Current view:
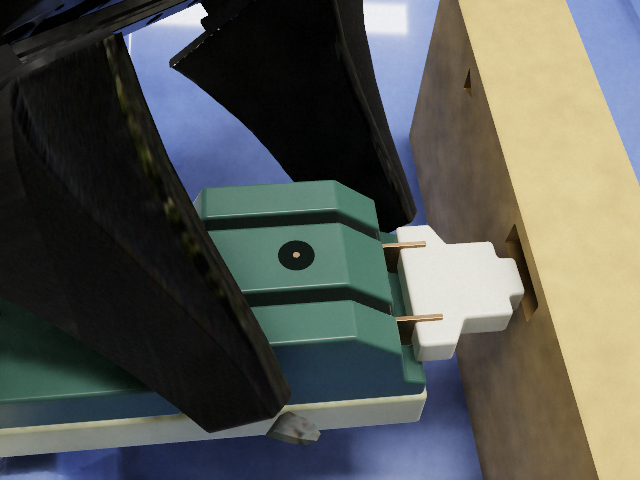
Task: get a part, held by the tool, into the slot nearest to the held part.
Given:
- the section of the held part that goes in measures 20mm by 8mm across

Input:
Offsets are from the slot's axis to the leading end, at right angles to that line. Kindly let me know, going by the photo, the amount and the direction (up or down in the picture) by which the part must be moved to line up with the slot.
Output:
Up, 2.6 mm
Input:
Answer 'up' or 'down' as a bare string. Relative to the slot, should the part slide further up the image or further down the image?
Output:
up
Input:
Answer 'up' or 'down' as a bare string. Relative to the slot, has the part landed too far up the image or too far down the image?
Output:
down
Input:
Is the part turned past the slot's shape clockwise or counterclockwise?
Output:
counterclockwise
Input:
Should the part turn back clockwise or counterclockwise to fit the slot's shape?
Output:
clockwise
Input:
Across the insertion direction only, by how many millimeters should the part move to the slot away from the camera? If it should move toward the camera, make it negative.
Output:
-2.1 mm
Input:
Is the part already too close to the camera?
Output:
No
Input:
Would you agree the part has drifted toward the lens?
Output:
No
